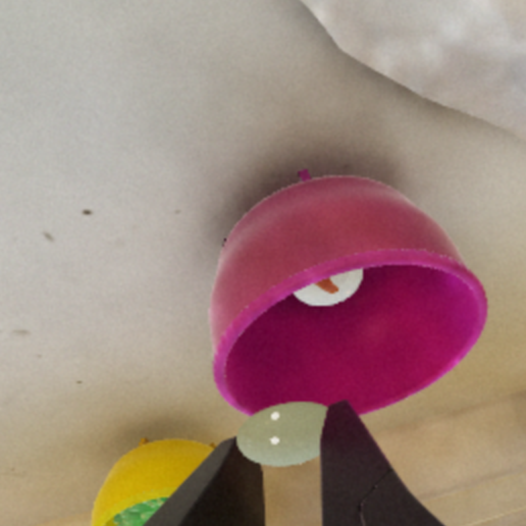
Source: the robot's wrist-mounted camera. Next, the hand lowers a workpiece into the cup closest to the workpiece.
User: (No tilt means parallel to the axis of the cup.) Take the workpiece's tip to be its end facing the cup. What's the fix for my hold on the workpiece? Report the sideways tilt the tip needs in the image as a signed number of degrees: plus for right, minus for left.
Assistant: -3°

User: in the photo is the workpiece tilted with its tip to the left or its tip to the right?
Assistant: right

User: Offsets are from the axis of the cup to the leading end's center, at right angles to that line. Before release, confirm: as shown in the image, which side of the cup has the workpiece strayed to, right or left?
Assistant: Left

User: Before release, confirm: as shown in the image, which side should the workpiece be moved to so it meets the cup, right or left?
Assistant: Right
